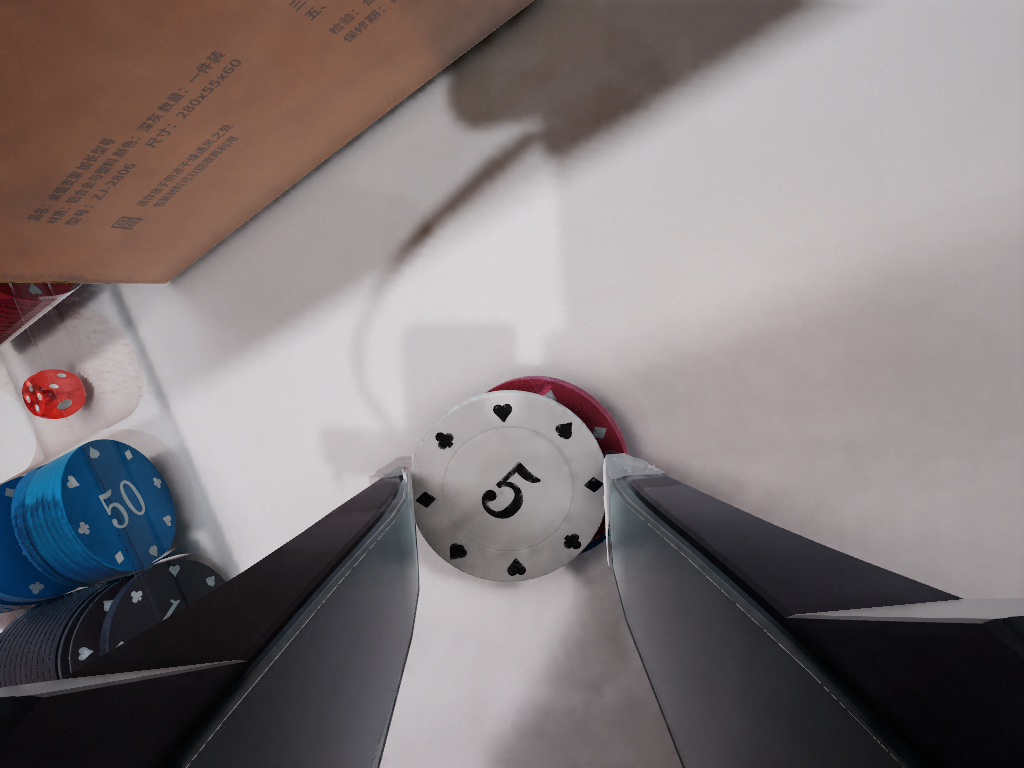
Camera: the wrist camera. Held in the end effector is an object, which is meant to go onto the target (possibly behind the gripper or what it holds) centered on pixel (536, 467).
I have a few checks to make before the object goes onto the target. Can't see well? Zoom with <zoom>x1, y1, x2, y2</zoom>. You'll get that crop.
<zoom>400, 250, 770, 620</zoom>
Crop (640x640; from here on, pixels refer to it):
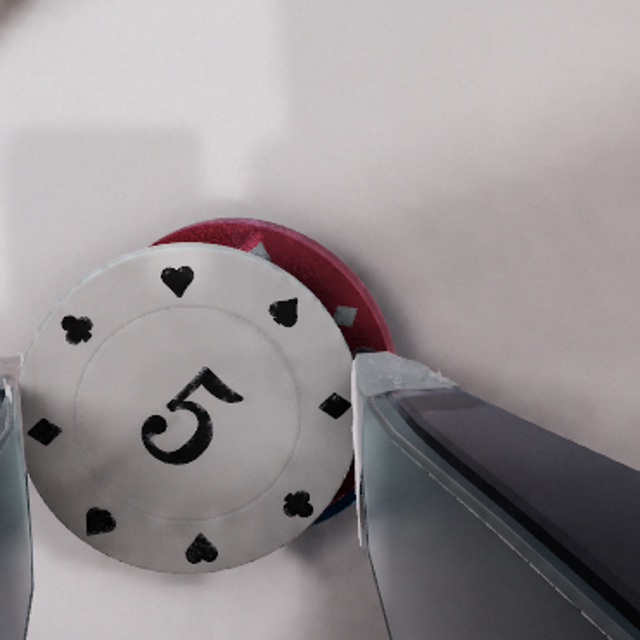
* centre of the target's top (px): [236, 375]
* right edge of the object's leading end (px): [356, 407]
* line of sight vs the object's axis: 21°
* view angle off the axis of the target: 28°
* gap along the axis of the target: 9.8 mm
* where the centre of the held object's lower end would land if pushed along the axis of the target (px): [218, 378]
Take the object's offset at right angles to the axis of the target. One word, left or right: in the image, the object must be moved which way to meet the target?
right
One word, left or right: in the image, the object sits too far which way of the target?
left
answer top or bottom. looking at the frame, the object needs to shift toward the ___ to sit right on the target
top
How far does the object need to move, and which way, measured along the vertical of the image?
0.7 mm toward the top
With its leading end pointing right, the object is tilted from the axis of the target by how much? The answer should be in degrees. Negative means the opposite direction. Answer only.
-23
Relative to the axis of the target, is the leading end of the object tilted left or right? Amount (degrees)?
left, 23°
